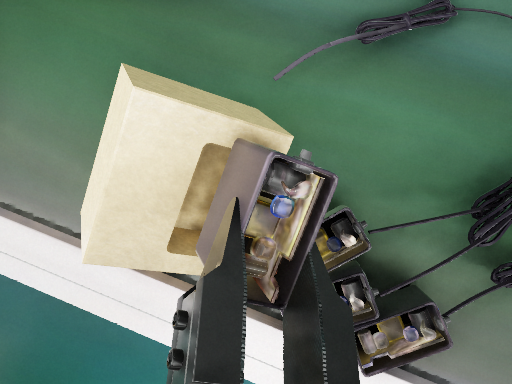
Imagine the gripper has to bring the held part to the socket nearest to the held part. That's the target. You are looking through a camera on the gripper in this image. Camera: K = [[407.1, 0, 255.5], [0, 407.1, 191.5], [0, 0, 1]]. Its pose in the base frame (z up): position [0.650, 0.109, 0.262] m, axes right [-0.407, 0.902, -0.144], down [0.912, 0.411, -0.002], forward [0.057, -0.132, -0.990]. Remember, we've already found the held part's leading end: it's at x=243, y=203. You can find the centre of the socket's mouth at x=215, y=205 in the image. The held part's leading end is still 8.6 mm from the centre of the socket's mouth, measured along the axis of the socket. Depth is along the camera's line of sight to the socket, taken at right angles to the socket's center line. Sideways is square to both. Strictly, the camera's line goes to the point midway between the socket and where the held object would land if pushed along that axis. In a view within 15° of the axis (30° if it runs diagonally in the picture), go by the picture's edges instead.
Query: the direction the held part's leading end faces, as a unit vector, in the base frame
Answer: [-0.03, -0.51, -0.86]
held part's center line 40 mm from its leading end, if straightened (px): x=284, y=260
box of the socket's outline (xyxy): [164, 141, 267, 259]
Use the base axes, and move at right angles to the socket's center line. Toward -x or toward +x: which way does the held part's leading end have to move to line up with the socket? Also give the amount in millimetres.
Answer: +x, 7.9 mm
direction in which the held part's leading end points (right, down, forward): [-0.33, -0.23, 0.92]
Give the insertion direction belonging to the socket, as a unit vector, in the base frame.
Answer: [-0.21, -0.62, -0.76]
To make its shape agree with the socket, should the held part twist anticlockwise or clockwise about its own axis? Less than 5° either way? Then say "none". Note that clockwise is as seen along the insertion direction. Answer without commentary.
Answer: none
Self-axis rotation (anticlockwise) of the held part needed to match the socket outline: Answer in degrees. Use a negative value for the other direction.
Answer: 3
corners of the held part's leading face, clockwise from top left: x=235, y=135, x=291, y=156, x=249, y=265, x=192, y=251
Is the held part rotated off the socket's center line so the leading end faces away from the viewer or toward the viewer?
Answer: away
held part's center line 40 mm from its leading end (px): x=280, y=235
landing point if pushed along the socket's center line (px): x=236, y=194
